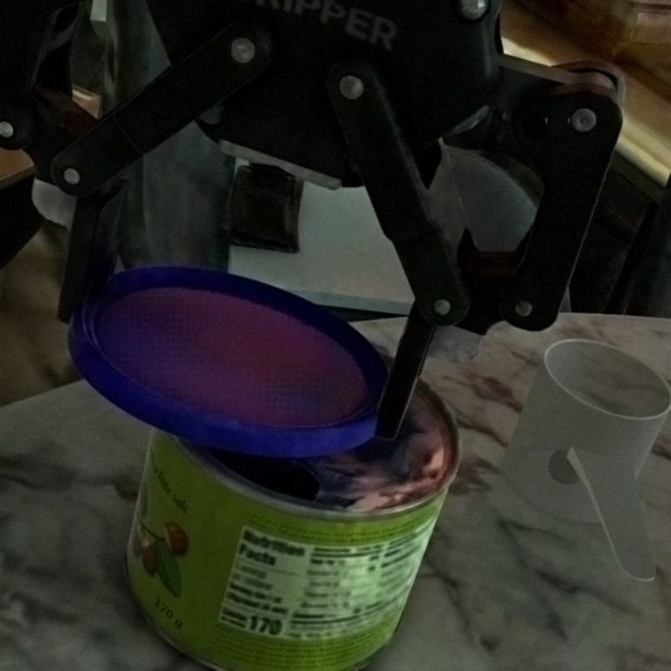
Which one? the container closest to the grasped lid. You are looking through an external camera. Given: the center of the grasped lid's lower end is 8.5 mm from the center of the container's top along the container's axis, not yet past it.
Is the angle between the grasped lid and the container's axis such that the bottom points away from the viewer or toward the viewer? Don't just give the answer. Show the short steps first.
If it were straight, the grasped lid would be seen about 56° from end-on
It's seen about 63° from end-on
Its top leans 63 - 56 = 7° away from the viewer, so its bottom points toward the viewer
Final answer: toward

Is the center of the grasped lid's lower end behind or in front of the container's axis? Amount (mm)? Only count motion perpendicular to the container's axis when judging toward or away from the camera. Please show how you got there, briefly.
Bottom at [230, 366], container at [313, 409]
Gap along the axis ≈ 8.5 mm
Pushed straight on, it lands at [224, 391]
Its miss has a component of 5.8 px toward the viewer
Scale that way ≈ 2.14 px/mm
Offset = 5.8 / 2.14 = 2.7 mm
Final answer: in front, 2.7 mm

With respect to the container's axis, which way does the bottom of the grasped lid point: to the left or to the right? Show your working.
Bottom at [230, 366]
10 mm back along its center line: [240, 333]
If it were straight, that would be at [238, 335]
The difference has a component of 1.4 px to the right
At about 3.85 px/mm, that's 1.4 / 3.85 = 0.4 mm
Its top leans asin(0.4 / 10) = 2° that way, so its bottom points to the left
Final answer: left
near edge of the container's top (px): [292, 507]
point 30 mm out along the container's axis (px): [340, 317]
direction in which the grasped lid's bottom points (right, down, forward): [-0.28, 0.86, 0.42]
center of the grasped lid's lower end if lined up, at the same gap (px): [320, 384]
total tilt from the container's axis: 7°
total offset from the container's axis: 24.4 mm
